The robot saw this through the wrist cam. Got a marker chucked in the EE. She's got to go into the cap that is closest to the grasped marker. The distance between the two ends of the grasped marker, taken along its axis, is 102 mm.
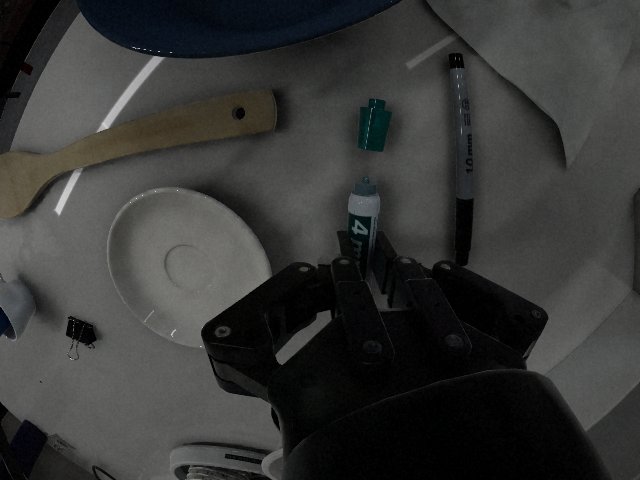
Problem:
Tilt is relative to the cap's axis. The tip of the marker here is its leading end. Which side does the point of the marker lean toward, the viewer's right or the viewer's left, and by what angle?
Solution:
The viewer's left, 5.5°
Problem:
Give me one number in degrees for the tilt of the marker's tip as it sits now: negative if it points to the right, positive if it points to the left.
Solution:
+5.5°
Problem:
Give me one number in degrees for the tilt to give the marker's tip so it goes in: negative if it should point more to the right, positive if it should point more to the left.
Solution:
-5.5°
